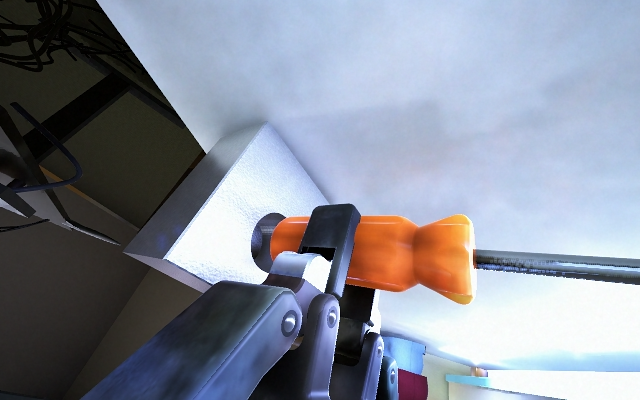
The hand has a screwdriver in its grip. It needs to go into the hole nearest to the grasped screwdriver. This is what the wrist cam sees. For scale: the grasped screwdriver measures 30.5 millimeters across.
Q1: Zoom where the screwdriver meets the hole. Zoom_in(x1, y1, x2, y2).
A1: zoom_in(180, 50, 520, 390)
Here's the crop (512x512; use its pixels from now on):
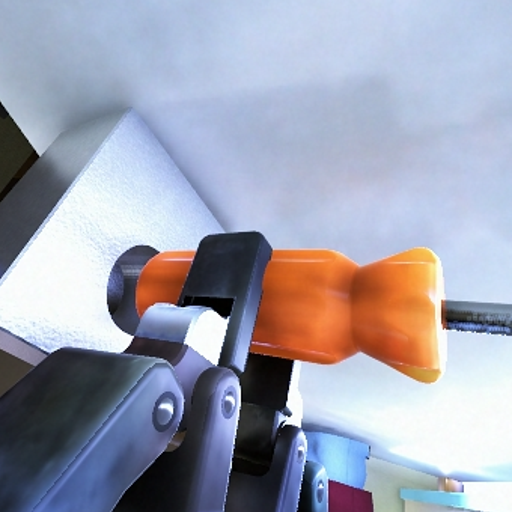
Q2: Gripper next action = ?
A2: Move the screwdriver 0.6 mm toward the top of the picture and 6.4 mm toward the viewer. Then slide it straight in.
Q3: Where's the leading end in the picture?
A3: (160, 292)
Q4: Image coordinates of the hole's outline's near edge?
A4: (106, 287)
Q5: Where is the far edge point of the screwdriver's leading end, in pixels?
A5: (185, 293)
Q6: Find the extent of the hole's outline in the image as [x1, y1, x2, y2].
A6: [106, 245, 172, 336]
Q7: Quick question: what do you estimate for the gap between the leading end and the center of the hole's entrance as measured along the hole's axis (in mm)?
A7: 2.9 mm
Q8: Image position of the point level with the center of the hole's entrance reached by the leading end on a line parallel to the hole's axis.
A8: (155, 292)
